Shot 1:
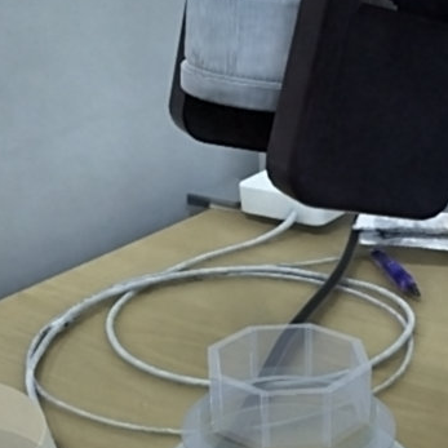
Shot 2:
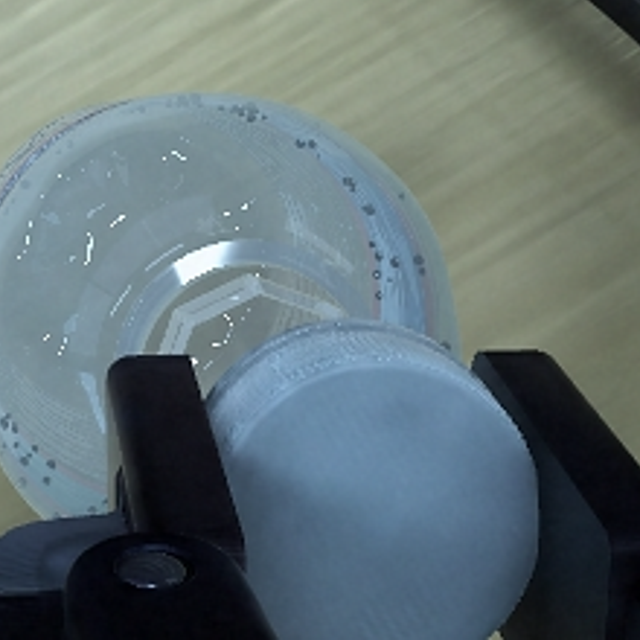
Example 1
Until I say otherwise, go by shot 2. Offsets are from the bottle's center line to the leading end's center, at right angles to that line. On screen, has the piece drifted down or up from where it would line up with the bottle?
Down

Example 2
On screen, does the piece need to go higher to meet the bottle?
Yes

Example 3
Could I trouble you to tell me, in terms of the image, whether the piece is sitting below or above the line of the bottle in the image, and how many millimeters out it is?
Below, 2.5 mm

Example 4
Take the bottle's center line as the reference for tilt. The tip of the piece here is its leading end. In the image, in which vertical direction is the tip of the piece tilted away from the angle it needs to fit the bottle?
Up

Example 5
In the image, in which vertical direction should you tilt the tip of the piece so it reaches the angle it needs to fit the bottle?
Down

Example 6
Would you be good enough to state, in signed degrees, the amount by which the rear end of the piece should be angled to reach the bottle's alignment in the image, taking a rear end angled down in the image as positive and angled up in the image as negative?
-4°

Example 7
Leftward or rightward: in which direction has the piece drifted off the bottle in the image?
Rightward

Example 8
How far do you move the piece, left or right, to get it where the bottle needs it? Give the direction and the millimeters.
1.5 mm left

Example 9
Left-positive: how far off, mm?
-1.5 mm
